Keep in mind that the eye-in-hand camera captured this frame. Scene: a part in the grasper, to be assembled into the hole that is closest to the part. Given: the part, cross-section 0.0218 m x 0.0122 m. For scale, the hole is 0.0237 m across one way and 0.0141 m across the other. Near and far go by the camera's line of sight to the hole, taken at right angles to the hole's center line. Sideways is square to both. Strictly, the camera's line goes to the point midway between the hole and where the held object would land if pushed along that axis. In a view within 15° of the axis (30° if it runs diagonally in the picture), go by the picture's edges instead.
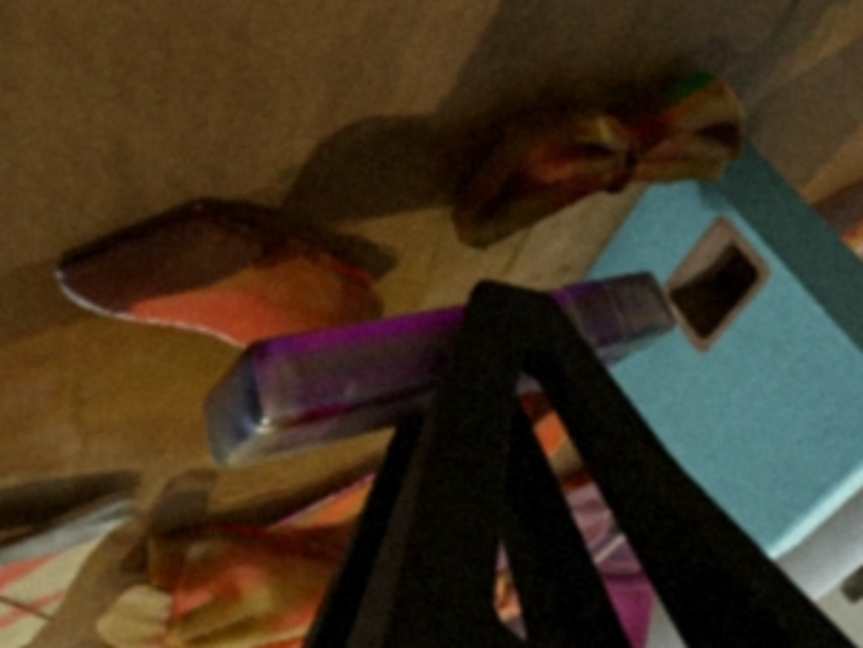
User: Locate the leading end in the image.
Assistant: [635, 319]
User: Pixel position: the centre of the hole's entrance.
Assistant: [711, 284]
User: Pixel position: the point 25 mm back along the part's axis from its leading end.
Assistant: [540, 340]
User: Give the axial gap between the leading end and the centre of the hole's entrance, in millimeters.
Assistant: 29.7 mm
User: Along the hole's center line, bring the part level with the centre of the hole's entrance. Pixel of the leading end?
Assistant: [725, 294]
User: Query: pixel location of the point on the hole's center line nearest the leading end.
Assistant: [621, 307]
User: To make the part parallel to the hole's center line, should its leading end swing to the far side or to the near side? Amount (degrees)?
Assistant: Far side, 1 degree
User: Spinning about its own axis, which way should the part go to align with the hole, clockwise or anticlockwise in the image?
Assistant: It should go anticlockwise.
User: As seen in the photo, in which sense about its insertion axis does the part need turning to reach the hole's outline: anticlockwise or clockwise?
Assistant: anticlockwise
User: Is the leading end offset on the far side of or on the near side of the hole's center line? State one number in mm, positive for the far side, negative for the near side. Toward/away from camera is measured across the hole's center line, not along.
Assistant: -2.8
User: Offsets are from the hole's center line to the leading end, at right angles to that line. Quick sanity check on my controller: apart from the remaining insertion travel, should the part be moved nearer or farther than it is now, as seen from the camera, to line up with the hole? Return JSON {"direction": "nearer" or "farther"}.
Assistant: {"direction": "farther"}
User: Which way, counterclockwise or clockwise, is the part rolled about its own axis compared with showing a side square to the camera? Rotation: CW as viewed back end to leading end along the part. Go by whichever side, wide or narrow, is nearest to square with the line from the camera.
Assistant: Counterclockwise
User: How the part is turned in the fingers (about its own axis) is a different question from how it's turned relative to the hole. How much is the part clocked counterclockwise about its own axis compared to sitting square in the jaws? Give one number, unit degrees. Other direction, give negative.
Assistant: -11
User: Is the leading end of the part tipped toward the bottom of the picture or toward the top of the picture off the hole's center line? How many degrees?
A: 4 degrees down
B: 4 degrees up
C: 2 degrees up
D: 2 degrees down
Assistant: D
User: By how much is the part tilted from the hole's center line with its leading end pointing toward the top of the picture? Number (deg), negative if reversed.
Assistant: -2
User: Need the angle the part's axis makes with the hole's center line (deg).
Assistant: 2 degrees
